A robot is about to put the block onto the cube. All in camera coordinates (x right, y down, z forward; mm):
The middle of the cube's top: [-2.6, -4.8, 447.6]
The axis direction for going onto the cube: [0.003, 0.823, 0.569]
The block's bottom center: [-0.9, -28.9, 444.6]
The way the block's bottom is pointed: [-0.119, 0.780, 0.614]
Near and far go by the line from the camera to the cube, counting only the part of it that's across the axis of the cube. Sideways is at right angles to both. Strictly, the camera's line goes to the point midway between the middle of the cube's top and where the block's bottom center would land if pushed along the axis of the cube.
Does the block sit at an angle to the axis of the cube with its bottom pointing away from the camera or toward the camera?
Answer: away

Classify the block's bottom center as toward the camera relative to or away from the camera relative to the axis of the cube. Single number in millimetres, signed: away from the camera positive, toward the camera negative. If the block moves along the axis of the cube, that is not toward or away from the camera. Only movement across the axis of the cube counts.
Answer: +11.2

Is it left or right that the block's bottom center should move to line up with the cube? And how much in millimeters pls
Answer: left, 1.8 mm

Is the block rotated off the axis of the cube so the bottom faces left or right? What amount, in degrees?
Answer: left, 7°
